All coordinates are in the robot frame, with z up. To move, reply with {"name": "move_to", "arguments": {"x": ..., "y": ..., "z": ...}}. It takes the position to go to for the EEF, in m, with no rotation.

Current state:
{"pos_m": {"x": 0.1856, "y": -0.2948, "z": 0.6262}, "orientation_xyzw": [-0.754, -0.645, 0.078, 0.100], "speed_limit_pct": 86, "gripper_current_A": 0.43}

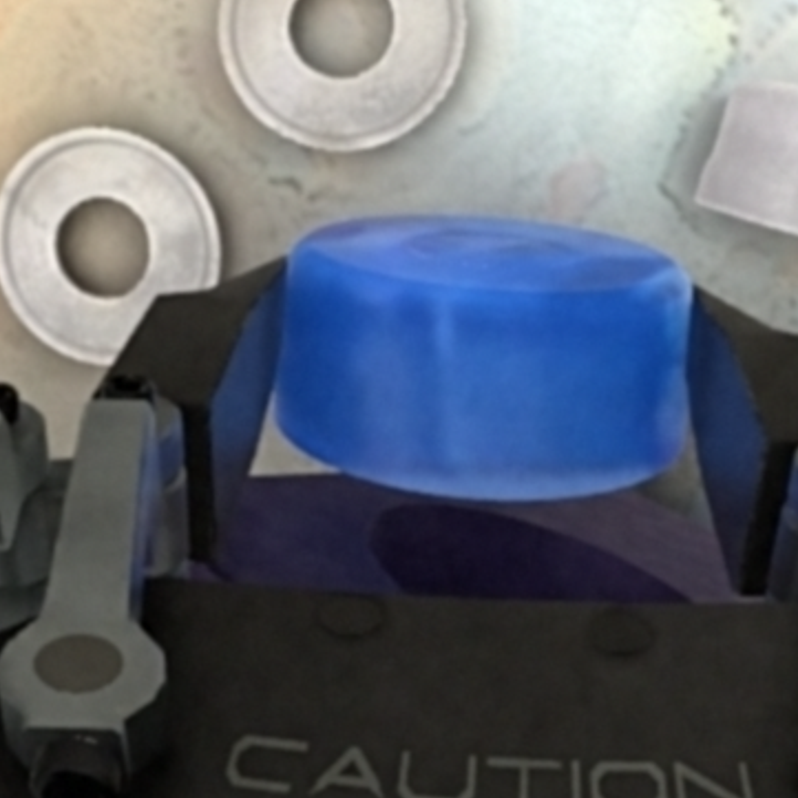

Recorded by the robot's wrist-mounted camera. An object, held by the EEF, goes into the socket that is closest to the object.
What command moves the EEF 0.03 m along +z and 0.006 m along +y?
{"name": "move_to", "arguments": {"x": 0.1856, "y": -0.2888, "z": 0.6562}}
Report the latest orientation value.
[-0.754, -0.645, 0.078, 0.100]
